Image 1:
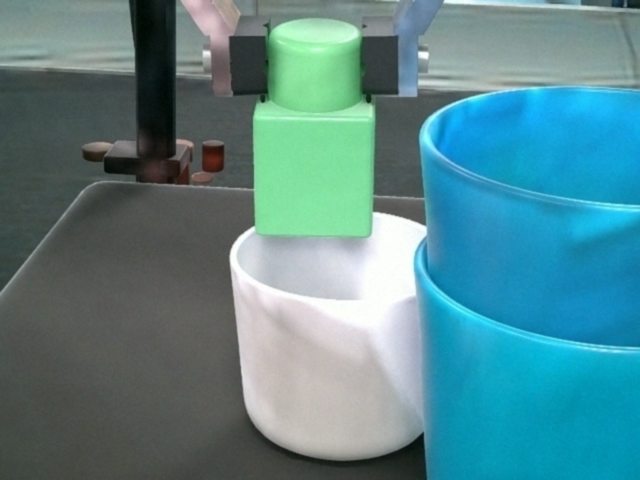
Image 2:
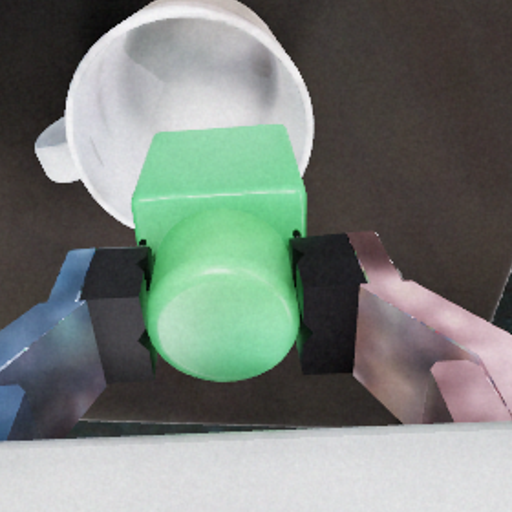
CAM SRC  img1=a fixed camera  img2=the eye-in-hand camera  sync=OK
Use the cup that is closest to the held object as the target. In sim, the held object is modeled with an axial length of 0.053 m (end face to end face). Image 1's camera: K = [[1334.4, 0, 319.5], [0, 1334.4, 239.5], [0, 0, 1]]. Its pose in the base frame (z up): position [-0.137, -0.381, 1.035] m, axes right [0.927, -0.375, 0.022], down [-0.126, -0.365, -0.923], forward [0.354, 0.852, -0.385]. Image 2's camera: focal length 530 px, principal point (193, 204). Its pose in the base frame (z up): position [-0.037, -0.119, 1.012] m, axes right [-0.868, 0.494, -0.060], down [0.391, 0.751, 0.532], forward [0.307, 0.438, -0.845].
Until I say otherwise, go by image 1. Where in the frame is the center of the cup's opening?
(345, 254)

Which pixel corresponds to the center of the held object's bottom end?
(315, 213)

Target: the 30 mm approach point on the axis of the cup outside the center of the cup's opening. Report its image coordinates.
(348, 151)

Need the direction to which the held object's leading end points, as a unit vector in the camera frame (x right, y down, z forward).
[-0.01, 0.89, 0.46]

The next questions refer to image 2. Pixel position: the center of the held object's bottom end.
(223, 186)

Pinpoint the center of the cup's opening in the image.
(186, 139)

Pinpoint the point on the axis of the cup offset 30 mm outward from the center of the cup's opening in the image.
(175, 201)

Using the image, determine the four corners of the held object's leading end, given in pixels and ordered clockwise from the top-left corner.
(151, 130), (286, 121), (288, 238), (167, 244)

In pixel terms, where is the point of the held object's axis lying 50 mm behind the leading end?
(221, 319)

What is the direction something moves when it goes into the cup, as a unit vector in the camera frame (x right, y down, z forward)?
[0.06, -0.53, 0.84]

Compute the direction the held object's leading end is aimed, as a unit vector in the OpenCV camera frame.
[0.05, -0.46, 0.88]

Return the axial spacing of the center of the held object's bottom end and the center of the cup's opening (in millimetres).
8.2 mm

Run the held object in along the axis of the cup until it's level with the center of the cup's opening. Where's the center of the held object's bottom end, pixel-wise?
(223, 171)

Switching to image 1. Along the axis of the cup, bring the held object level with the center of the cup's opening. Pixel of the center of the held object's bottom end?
(315, 240)

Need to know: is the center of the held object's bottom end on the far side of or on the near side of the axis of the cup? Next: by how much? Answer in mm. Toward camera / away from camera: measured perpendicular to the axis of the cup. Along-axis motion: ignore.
Far side, 9.8 mm

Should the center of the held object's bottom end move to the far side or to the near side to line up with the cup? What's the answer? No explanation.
Near side

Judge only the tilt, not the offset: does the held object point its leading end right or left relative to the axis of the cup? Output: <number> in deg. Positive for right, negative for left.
0.8

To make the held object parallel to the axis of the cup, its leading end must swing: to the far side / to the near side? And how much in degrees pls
Near side, 4.5°

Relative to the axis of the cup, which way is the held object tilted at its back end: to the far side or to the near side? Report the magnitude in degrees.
Near side, 4.5°
